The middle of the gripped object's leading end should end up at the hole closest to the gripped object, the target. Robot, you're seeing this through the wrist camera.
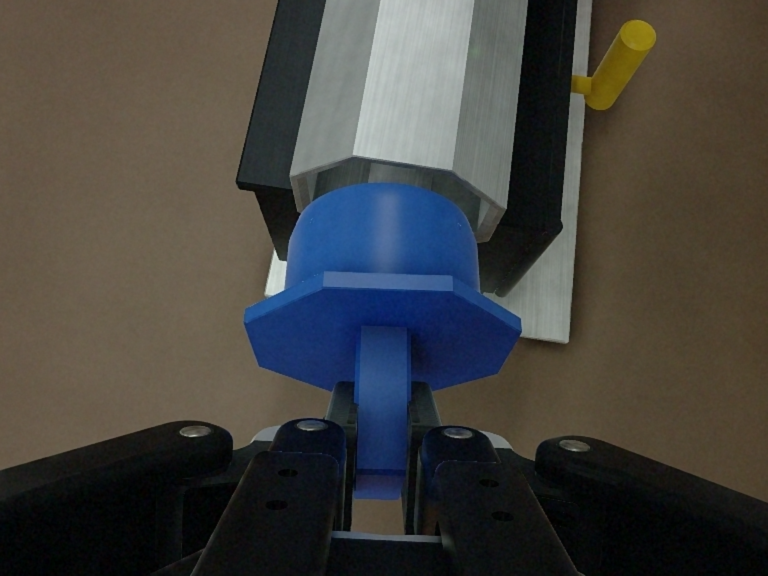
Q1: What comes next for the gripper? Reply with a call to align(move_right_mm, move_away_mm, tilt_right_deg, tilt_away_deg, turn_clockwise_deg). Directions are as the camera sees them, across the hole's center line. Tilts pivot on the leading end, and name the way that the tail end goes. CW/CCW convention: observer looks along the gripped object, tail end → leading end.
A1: align(2.2, 8.8, -7, 12, 0)
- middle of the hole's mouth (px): (395,211)
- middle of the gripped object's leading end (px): (383,234)
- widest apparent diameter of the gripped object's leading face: 176 px
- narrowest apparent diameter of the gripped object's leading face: 97 px
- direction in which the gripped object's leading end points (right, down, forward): [0.01, -0.88, 0.47]
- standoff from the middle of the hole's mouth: 0.0110 m
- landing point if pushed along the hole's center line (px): (389,197)
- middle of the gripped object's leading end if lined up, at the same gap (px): (389,247)
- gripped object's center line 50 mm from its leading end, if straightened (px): (352,426)
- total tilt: 14 deg
